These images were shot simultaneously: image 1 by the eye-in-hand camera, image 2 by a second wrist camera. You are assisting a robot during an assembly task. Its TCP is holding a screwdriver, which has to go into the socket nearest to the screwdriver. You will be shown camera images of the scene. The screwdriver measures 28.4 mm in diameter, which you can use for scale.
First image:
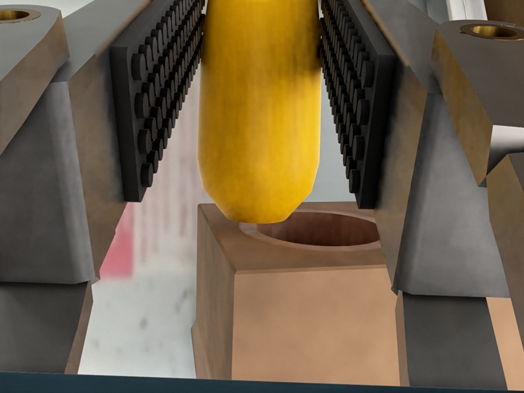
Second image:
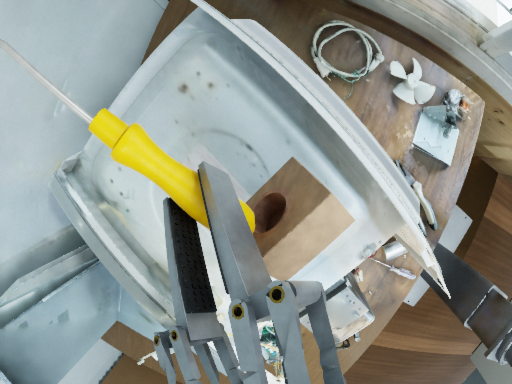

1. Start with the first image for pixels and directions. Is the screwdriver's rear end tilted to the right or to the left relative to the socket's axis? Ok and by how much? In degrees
left, 1°
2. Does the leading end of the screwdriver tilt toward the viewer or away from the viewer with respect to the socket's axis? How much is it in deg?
toward, 2°
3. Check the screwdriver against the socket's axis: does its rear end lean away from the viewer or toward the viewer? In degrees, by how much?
away, 2°
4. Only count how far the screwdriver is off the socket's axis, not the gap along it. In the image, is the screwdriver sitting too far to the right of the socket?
No
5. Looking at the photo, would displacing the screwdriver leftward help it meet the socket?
No
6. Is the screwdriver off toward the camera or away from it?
toward
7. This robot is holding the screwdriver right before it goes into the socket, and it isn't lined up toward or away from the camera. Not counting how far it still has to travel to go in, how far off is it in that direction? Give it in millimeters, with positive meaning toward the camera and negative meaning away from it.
+9.9 mm
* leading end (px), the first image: (256, 217)
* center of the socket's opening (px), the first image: (319, 227)
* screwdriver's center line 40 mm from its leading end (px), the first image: (260, 43)
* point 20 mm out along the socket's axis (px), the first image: (324, 148)
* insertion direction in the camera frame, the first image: [-0.04, 0.98, 0.20]
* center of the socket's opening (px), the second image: (267, 212)
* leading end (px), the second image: (247, 230)
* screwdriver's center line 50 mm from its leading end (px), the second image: (191, 191)
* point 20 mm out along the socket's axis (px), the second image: (248, 197)
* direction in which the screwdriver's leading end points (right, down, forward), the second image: [0.68, 0.54, 0.50]
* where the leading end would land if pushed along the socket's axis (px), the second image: (251, 232)
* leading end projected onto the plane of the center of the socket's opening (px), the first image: (256, 234)
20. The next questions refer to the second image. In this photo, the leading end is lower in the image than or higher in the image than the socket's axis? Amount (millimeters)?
lower, 18.4 mm
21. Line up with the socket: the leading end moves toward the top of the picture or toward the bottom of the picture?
up
